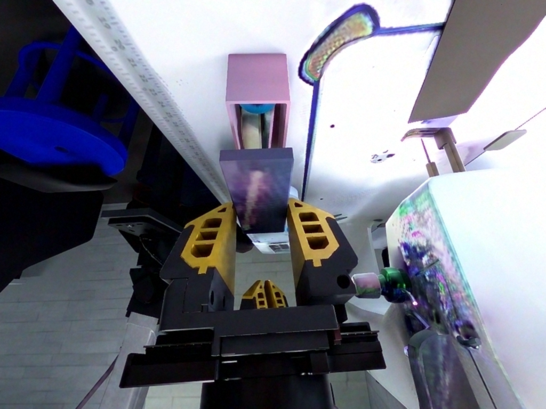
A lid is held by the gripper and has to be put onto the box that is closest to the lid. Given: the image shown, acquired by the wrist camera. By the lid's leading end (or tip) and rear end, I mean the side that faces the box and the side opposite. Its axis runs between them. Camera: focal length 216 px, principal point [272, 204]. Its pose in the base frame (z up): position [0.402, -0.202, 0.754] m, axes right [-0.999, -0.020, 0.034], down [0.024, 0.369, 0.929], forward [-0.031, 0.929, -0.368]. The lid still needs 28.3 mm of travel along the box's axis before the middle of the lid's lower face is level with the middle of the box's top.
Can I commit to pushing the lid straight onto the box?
No. Tilt the lid's rear end 7 degrees farther from the camera, pivoting on its leading end. Shift the lid 10.3 mm closer to the camera. Then slide it straight on.
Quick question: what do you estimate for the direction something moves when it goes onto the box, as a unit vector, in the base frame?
[0.00, 0.00, -1.00]
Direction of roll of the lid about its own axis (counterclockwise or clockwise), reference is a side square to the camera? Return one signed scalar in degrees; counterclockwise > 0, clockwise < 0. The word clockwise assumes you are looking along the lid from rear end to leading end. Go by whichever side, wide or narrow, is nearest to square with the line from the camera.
2
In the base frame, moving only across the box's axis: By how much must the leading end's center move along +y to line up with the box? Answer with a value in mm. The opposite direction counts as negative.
-10.2
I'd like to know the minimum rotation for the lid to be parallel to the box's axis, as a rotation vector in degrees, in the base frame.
[-7, 1, 0]
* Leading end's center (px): [261, 197]
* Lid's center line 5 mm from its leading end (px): [261, 204]
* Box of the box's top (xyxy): [225, 100, 289, 185]
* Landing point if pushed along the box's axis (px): [260, 163]
